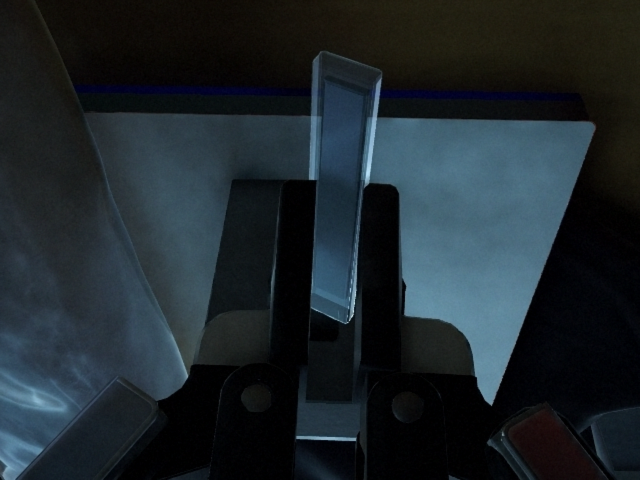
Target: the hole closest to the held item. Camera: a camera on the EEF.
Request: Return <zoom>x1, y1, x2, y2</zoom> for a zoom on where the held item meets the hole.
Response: <zoom>220, 170, 420, 370</zoom>
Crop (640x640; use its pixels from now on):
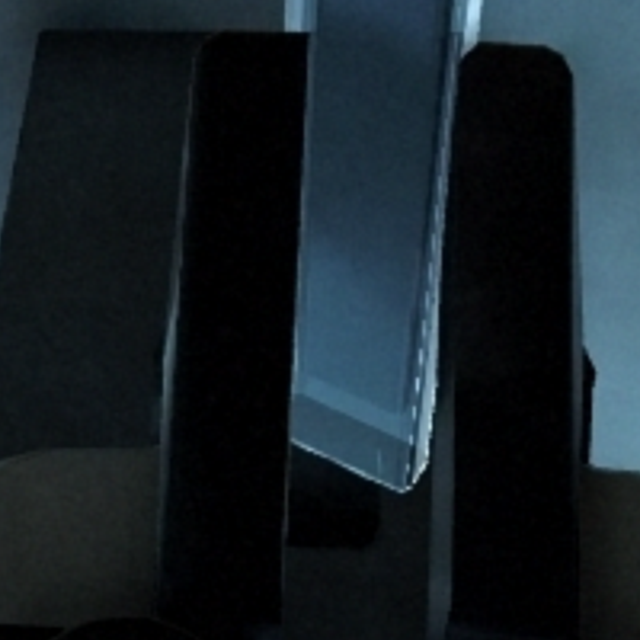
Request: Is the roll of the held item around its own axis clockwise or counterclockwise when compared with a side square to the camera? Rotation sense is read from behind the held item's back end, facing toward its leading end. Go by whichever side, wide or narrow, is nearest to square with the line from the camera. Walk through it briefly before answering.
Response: Across its leading end, its midline runs from [280, 416] to [418, 480]
Square to the camera, that would run from [270, 442] to [426, 454]
So it's rolled about 25° clockwise
So: Clockwise
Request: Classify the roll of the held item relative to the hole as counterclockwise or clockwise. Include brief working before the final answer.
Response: Across its leading end, its midline runs from [280, 416] to [418, 480]
Matched to the hole, that would run from [270, 443] to [426, 453]
So it's rolled about 25° clockwise
So: Clockwise
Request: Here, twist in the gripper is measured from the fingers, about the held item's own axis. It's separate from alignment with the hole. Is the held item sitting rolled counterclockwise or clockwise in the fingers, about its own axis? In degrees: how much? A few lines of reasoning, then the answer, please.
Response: Across its leading end, its midline runs from [280, 416] to [418, 480]
Square in the fingers, that would run from [270, 444] to [426, 452]
So it's rolled about 26° clockwise
So: Clockwise, 26°
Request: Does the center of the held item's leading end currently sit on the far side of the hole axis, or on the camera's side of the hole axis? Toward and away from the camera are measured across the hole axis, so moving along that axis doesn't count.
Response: Camera's side
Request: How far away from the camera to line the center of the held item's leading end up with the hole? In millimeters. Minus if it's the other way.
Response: 1.0
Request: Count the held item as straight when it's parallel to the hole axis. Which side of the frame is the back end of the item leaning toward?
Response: Right
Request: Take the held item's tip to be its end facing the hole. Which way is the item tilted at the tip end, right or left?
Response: Left
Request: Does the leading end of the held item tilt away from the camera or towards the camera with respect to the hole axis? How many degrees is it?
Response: Towards, 1°
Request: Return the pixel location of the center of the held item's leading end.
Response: [348, 448]
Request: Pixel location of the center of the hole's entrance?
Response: [267, 491]
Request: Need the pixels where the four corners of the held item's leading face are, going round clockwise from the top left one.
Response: [293, 397], [430, 461], [405, 500], [267, 435]
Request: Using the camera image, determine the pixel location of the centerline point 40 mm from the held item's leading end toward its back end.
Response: [377, 66]
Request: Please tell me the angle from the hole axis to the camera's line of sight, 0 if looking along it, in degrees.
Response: 33°
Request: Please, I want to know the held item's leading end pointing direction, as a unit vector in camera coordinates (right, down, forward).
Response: [-0.03, 0.65, 0.76]
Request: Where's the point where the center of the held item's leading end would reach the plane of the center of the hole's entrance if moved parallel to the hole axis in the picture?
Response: [351, 494]
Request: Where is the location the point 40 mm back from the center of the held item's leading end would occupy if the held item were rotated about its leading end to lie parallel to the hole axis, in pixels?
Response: [322, 79]
